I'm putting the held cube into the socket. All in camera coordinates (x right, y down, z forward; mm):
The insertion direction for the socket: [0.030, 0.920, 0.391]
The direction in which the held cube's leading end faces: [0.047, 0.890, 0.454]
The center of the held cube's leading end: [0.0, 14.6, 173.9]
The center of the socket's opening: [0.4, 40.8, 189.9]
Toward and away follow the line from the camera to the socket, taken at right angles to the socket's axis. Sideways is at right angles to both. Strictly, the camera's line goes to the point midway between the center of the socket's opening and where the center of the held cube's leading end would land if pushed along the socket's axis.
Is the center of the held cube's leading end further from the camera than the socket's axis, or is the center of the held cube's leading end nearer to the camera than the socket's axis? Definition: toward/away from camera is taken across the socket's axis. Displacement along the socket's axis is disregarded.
Nearer
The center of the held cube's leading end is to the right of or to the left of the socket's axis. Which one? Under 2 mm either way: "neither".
neither
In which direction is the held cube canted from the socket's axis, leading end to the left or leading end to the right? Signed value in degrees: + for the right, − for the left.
1.0
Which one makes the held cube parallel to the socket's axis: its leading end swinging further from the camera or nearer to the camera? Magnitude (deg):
4.0° nearer
